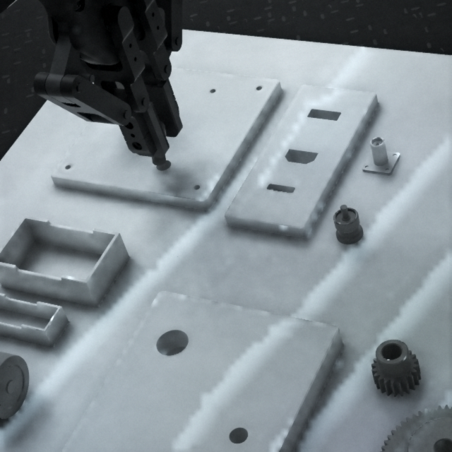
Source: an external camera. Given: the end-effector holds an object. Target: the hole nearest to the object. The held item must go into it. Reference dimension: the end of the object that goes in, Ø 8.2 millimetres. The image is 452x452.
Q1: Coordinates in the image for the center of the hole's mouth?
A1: (163, 165)
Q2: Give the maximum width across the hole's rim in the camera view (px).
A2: 15 px
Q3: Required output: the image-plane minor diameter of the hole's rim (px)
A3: 9 px
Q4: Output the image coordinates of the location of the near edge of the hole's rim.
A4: (165, 169)
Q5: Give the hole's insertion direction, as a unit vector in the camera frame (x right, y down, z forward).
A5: [0.23, 0.70, 0.68]
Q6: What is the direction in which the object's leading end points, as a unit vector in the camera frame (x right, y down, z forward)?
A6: [0.07, 0.66, 0.75]
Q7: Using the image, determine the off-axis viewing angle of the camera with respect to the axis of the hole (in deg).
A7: 51°
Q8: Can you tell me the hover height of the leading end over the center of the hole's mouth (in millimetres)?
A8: 3.3 mm
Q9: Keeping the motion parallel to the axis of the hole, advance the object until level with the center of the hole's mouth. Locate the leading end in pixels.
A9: (160, 165)
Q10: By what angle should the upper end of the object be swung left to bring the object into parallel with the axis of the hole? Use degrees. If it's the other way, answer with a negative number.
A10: 7
